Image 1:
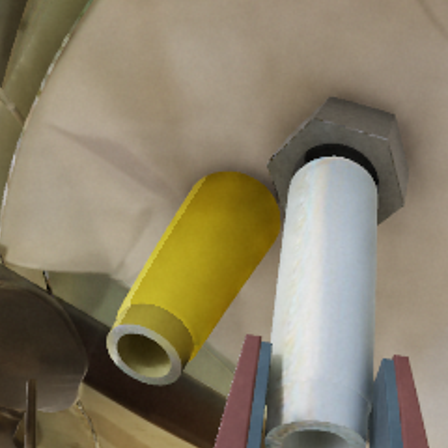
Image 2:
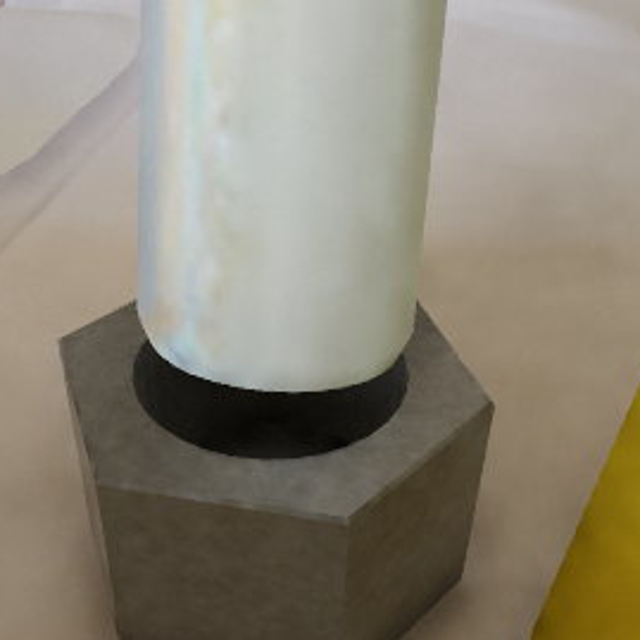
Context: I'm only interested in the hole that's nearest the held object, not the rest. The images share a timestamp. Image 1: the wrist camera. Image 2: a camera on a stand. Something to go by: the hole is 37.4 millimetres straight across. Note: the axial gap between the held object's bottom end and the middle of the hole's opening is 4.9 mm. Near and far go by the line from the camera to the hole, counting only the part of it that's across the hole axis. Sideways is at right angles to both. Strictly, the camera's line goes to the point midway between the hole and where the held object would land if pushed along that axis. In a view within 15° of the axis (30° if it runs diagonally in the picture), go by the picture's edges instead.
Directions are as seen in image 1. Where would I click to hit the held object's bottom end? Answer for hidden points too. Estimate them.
(333, 190)

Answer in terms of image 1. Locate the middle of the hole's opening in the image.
(334, 184)

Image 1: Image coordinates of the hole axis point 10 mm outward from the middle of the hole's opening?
(330, 193)

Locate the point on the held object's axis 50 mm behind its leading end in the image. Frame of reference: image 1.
(327, 269)

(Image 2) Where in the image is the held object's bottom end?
(275, 335)

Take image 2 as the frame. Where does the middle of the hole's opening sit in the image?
(271, 368)

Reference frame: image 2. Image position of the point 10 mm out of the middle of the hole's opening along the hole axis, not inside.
(271, 305)

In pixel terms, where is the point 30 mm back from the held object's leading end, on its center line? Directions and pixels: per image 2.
(290, 100)

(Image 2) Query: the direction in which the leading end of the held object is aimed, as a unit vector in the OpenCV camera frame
[-0.09, 0.85, 0.52]

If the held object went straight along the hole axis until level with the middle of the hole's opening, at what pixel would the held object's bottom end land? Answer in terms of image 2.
(275, 365)

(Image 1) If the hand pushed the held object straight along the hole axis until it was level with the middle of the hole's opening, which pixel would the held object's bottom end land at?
(335, 185)

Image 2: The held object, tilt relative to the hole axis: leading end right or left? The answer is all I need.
Left

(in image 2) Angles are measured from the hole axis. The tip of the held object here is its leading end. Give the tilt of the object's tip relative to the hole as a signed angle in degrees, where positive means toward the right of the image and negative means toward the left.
-3°

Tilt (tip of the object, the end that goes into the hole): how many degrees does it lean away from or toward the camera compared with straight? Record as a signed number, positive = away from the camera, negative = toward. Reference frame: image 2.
-11°

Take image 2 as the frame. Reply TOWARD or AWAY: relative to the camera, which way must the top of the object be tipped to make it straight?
TOWARD
